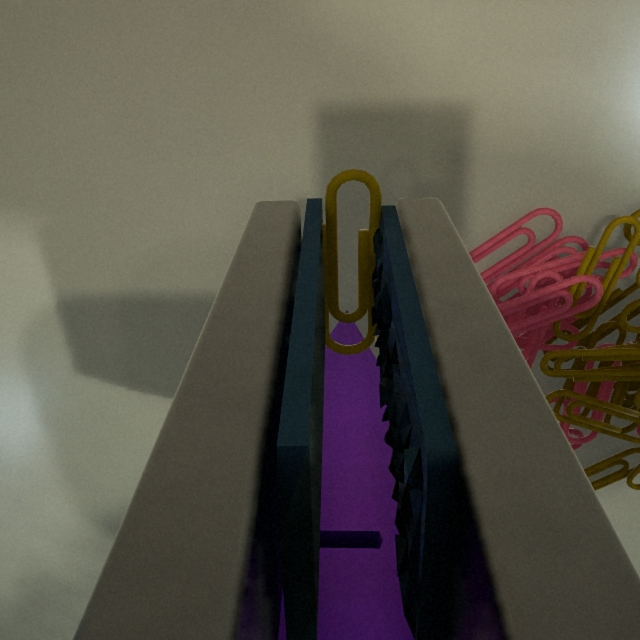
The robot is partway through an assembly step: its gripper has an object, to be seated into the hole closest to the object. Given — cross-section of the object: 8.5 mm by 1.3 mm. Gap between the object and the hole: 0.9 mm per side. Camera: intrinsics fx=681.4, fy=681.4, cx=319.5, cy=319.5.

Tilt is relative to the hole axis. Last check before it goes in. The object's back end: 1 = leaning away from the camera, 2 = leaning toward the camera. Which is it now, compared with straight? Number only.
2

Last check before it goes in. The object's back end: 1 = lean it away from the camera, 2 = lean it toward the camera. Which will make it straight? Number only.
1

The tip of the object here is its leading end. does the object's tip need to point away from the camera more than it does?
no

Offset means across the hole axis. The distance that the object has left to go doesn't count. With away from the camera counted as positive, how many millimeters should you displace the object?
-16.9 mm

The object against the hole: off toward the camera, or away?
away

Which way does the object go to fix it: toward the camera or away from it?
Toward the camera, 16.9 mm.
